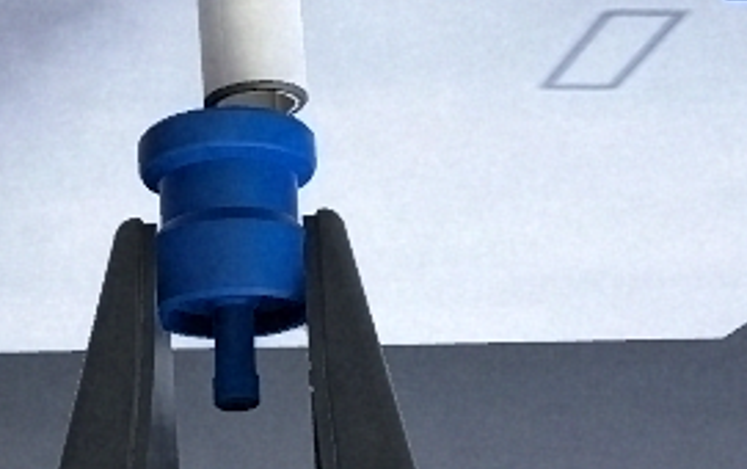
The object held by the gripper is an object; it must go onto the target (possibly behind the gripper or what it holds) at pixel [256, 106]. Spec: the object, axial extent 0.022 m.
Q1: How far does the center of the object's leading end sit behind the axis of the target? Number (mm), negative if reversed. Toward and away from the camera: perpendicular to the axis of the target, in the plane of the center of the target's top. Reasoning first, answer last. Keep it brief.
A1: Leading end at [226, 137], target at [256, 106]
Gap along the axis ≈ 3.2 mm
Pushed straight on, it lands at [223, 100]
Its miss has a component of 8.6 px toward the viewer
Scale that way ≈ 4.54 px/mm
Offset = 8.6 / 4.54 = 1.9 mm
So: -1.9
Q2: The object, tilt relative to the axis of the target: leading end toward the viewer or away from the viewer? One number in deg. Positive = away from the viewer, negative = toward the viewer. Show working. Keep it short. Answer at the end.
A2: If it were straight, the object would be seen about 70° from end-on
It's seen about 69° from end-on
Its back end leans 70 - 69 = 1° toward the viewer, so its leading end points away from the viewer
So: 1
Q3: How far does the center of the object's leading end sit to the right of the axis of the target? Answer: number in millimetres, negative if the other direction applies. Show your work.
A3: Leading end at [226, 137], target at [256, 106]
Gap along the axis ≈ 3.2 mm
Pushed straight on, it lands at [223, 100]
Its miss has a component of 31.7 px to the left
Scale that way ≈ 12.6 px/mm
Offset = 31.7 / 12.6 = 2.5 mm
So: -2.5
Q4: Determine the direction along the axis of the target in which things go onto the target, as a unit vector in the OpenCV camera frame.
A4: [-0.06, -0.95, 0.30]
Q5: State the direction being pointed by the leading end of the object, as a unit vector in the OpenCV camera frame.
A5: [-0.03, -0.95, 0.32]
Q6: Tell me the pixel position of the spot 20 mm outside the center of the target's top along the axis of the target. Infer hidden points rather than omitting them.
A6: [274, 349]
